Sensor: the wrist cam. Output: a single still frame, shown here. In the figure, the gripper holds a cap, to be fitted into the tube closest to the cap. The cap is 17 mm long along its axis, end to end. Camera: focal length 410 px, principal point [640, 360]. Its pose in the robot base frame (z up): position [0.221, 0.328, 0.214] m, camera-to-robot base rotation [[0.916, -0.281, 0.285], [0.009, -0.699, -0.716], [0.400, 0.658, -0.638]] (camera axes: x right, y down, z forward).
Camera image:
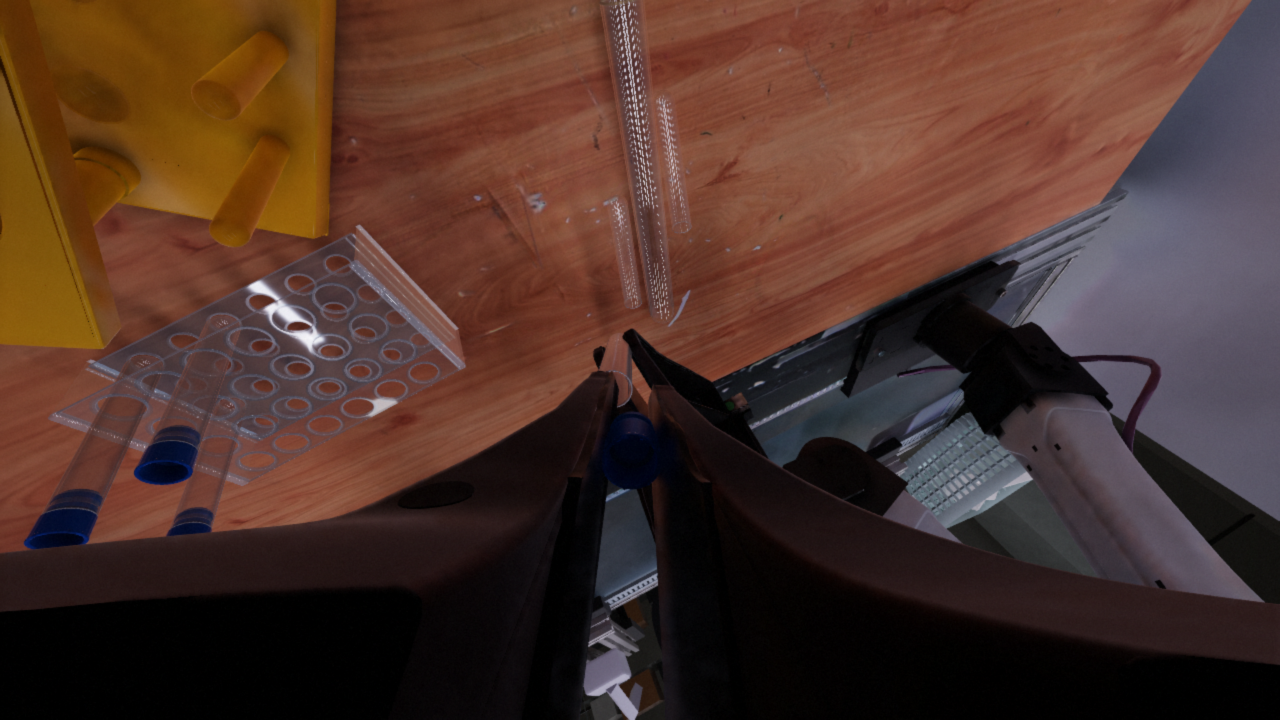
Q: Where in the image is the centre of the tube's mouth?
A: [612, 389]
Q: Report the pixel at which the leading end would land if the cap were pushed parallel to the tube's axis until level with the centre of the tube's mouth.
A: [631, 397]
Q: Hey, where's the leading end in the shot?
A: [631, 430]
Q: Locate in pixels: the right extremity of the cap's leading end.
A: [653, 431]
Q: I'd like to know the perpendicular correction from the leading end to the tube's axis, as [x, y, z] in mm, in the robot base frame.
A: [-4.9, 2.3, -3.6]
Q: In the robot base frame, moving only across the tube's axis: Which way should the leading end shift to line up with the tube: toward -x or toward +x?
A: -x
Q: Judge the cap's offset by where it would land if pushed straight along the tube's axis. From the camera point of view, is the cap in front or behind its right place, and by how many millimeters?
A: Behind, 2.2 mm
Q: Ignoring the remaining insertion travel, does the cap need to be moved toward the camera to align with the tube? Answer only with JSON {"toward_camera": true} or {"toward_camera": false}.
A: {"toward_camera": true}
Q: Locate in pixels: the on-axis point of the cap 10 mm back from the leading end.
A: [631, 448]
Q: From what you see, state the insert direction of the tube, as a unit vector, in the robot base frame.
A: [0.32, -0.54, -0.78]
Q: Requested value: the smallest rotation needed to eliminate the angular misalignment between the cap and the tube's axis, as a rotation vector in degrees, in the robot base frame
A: [-1, 0, 0]
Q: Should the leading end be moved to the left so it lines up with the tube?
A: Yes
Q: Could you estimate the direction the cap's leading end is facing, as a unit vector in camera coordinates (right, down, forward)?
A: [-0.02, -0.24, 0.97]
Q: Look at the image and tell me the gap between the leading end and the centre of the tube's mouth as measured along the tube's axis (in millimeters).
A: 25.4
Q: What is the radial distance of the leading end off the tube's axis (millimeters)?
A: 6.5
